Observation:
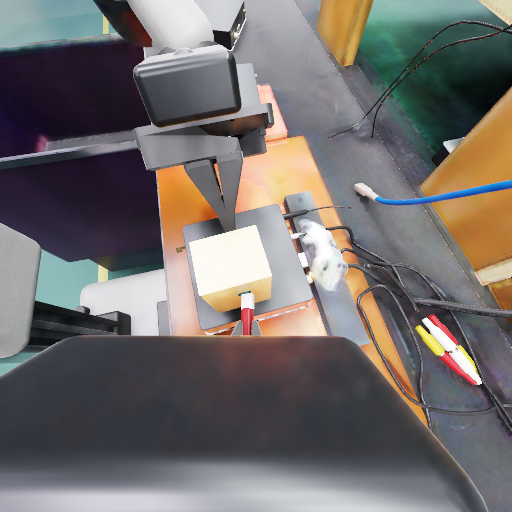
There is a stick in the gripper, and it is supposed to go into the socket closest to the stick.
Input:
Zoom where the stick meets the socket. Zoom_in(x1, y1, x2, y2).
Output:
zoom_in(210, 260, 310, 360)
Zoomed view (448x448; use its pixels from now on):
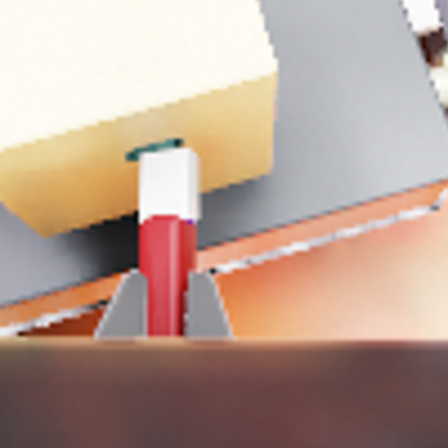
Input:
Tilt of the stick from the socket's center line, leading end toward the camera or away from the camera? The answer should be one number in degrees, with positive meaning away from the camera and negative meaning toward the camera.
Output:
+1
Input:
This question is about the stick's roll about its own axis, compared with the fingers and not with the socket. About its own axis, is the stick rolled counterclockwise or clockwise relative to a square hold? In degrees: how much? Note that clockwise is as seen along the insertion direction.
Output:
Unclear from this view: somewhere between 17° counterclockwise and 56° counterclockwise. I'd look again from closer, or from another side.
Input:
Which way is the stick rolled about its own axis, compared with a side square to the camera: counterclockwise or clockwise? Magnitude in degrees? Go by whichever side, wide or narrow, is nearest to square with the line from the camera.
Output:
Can't tell exactly from this view: probably between 15° counterclockwise and 55° counterclockwise. I'd look again from closer, or from another side.
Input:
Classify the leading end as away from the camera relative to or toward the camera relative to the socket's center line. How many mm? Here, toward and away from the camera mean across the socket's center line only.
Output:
Can't tell exactly from this view: somewhere between 12.0 mm toward and 0.0 mm. A closer look or another angle would help.
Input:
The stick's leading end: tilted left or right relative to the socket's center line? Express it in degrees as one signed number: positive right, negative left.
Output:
+16
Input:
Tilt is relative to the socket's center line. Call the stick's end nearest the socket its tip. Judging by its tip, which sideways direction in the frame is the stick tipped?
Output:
Right
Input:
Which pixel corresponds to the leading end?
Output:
(169, 153)
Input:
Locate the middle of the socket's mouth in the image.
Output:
(154, 149)
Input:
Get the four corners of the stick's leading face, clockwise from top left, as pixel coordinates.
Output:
(140, 153), (188, 147), (198, 153), (151, 158)
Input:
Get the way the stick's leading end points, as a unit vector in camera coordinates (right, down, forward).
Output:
[0.00, -0.92, 0.39]
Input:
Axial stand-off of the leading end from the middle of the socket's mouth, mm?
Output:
3.2 mm
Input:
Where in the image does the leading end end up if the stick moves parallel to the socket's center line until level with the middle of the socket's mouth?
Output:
(164, 133)
